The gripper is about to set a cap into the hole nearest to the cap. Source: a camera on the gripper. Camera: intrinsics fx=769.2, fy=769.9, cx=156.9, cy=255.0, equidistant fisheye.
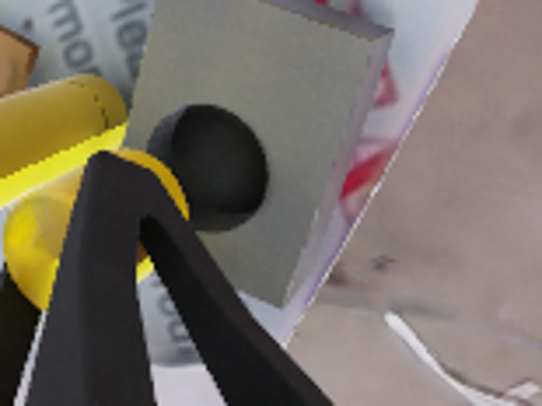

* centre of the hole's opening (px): [204, 169]
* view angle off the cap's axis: 35°
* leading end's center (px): [132, 207]
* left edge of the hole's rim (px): [145, 161]

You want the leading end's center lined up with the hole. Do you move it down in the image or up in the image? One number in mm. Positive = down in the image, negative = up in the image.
-2.5
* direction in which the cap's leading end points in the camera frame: [0.45, -0.37, 0.81]
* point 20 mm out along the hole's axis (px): [167, 193]
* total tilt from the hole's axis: 2°
